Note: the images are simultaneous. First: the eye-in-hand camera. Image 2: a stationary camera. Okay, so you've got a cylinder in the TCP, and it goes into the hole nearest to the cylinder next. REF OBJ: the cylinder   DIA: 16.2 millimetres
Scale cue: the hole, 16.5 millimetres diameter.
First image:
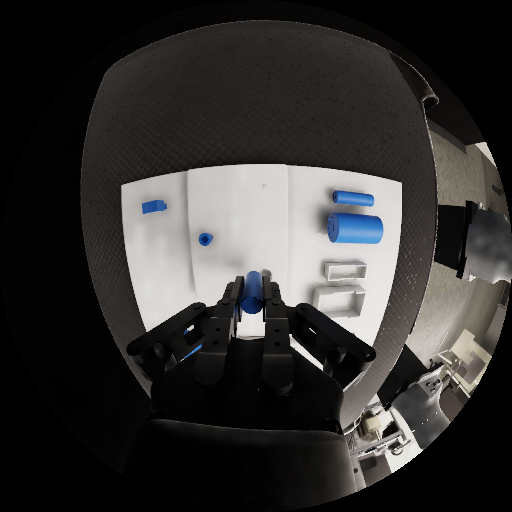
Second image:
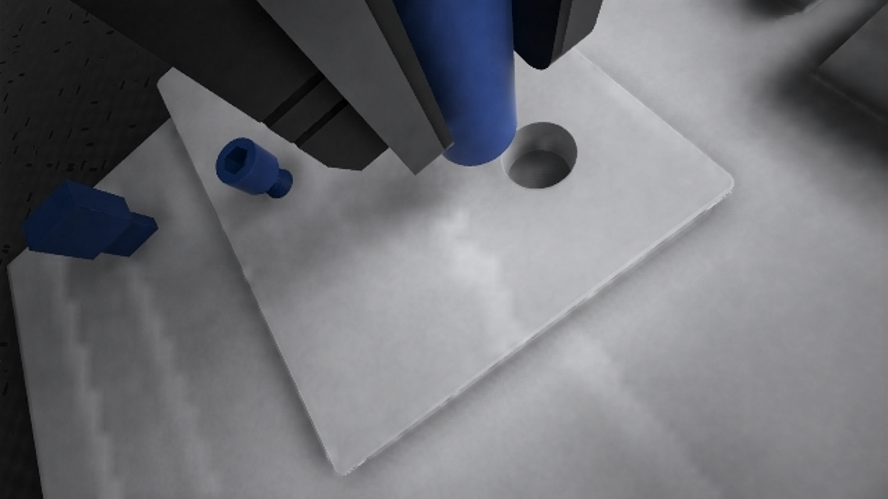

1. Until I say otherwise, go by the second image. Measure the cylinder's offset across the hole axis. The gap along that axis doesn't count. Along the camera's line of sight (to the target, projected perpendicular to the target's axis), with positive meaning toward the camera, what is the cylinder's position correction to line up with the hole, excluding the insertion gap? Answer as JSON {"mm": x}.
{"mm": -0.7}
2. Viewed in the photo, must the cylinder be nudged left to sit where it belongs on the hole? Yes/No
No
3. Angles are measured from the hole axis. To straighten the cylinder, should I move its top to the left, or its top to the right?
Top to the left
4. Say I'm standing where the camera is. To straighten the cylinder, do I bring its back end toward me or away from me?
Away
